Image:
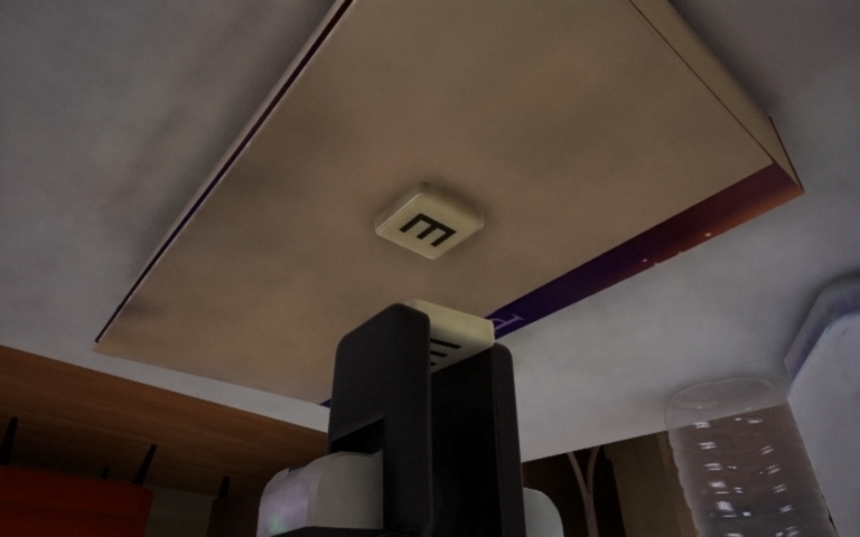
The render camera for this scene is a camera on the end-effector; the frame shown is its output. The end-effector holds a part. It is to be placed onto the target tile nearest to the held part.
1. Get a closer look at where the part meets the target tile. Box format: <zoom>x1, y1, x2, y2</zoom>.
<zoom>310, 80, 630, 400</zoom>
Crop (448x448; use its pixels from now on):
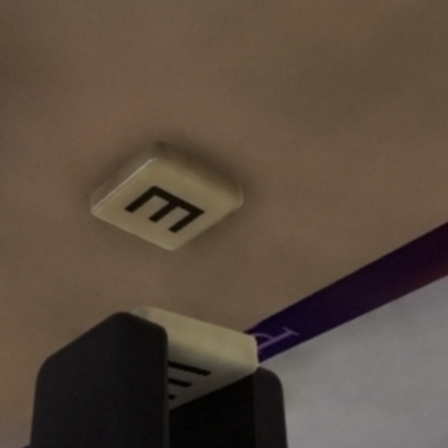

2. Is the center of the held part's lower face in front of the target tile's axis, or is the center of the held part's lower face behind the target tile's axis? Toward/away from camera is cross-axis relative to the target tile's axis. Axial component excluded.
In front

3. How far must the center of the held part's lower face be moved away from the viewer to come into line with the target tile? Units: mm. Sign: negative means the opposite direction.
3

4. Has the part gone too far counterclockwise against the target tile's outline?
Yes

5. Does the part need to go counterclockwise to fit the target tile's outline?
No

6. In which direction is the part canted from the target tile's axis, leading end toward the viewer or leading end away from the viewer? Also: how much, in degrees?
0 degrees

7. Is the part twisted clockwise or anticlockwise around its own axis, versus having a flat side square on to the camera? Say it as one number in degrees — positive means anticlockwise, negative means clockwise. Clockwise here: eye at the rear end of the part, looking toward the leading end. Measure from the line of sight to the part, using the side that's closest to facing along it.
-30
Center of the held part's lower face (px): [167, 348]
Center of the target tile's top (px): [166, 209]
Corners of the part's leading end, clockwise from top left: [78, 359], [140, 302], [261, 337], [189, 386]
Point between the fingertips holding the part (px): [162, 366]
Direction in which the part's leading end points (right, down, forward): [0.00, -0.84, 0.55]
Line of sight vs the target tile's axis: 53 degrees
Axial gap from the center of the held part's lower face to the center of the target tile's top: 28 mm
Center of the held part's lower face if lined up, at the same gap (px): [168, 359]
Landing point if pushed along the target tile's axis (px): [165, 197]
